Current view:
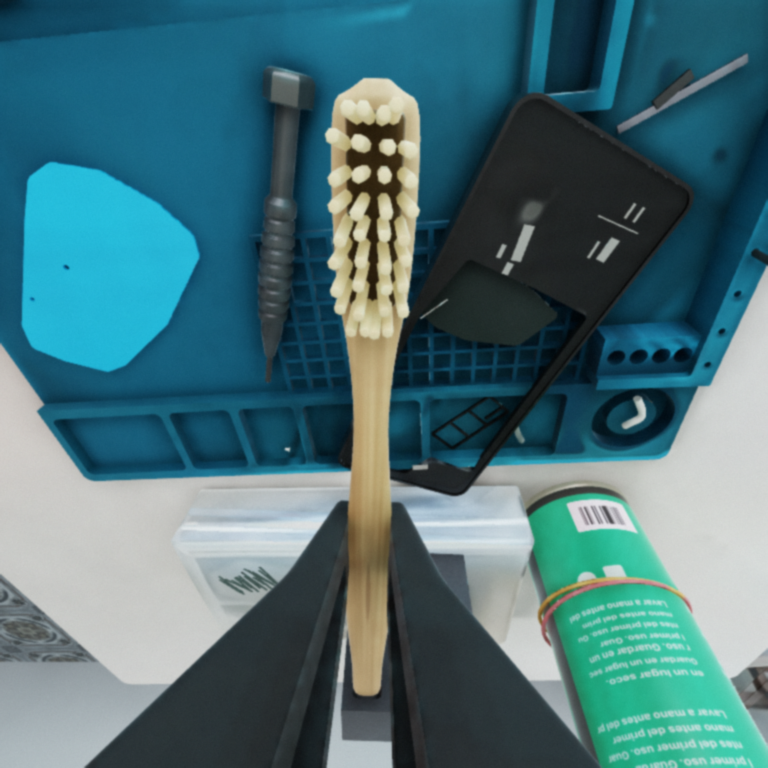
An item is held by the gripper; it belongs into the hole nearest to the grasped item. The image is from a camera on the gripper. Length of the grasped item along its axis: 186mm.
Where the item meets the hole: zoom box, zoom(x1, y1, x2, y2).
zoom(300, 640, 400, 740)
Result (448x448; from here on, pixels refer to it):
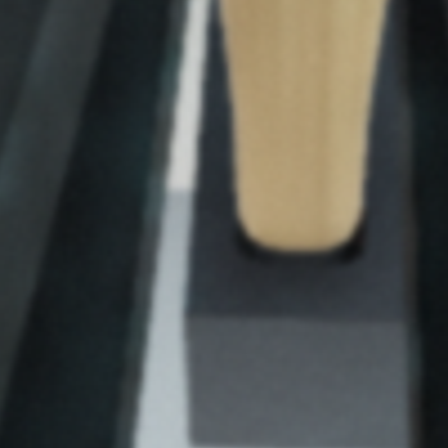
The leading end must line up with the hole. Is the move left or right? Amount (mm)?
0 mm
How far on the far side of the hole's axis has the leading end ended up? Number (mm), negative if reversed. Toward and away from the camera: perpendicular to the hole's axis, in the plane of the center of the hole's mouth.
-2
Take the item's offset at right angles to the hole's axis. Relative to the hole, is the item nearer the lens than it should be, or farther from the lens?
Nearer
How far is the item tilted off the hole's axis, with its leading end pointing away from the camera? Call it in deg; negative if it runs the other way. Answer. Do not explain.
-1
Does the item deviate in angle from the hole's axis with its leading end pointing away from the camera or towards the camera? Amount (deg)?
1 degree towards
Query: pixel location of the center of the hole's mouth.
(301, 227)
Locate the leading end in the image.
(299, 232)
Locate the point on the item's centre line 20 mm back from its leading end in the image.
(301, 132)
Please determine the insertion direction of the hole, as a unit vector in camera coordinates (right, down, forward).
[-0.05, 0.81, 0.59]
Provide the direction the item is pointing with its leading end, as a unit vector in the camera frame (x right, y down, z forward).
[-0.03, 0.82, 0.58]
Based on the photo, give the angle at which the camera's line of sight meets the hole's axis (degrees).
17
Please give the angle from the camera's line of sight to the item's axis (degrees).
18
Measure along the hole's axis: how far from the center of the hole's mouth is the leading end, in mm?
6 mm
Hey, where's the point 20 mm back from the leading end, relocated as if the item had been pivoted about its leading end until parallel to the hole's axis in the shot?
(304, 137)
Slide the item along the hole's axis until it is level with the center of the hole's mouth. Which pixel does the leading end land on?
(297, 258)
